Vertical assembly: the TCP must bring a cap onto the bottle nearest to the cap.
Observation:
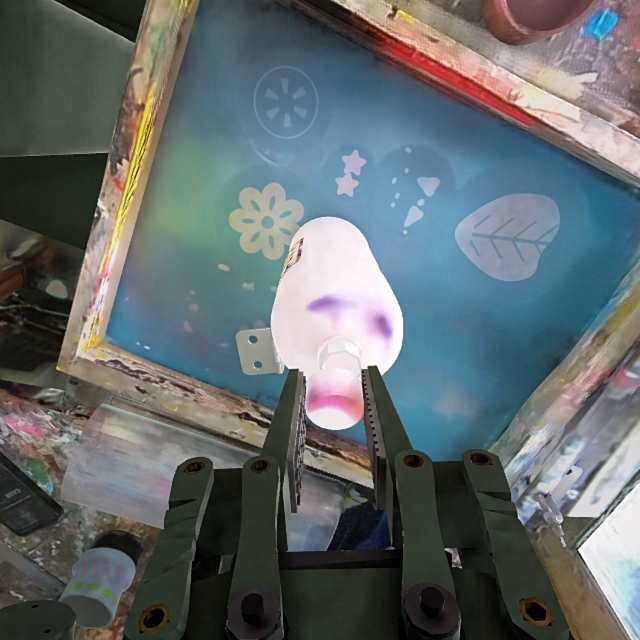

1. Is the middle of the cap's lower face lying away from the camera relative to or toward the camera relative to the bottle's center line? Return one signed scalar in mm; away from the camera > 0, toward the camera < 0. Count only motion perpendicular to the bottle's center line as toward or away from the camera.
3
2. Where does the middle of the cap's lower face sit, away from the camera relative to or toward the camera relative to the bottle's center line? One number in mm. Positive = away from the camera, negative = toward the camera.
3
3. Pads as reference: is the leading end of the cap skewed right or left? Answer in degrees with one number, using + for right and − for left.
0
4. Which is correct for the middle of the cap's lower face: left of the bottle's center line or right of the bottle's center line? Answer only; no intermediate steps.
left
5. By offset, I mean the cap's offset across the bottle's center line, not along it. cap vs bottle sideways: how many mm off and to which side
4 mm, left
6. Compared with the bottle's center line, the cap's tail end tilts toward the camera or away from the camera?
away
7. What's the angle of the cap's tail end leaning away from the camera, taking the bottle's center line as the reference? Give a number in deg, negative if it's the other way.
14
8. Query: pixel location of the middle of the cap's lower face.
(333, 387)
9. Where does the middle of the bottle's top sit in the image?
(340, 369)
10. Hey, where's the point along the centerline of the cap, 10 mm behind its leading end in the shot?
(334, 403)
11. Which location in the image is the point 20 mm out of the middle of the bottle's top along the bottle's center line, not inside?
(342, 390)
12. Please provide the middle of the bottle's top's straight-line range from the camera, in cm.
21.5 cm
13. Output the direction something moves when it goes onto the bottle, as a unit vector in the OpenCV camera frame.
[0.01, -0.39, 0.92]
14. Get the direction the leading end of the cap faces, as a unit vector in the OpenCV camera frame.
[0.00, -0.59, 0.80]
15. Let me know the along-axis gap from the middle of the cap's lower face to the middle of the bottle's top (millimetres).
12
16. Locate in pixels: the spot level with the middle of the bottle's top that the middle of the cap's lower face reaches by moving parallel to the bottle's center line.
(333, 374)
